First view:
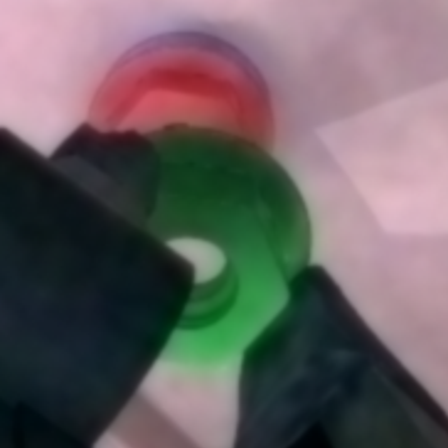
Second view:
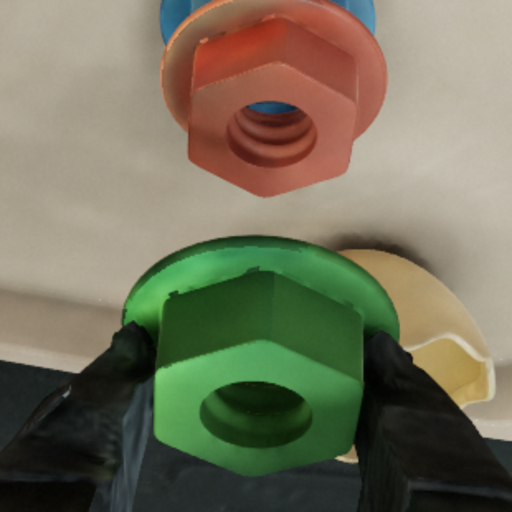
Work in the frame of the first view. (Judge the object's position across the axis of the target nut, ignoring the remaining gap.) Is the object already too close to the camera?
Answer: Yes
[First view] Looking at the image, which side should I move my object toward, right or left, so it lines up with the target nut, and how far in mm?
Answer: Left, 1.5 mm
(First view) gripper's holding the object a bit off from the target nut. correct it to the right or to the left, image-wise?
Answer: to the left
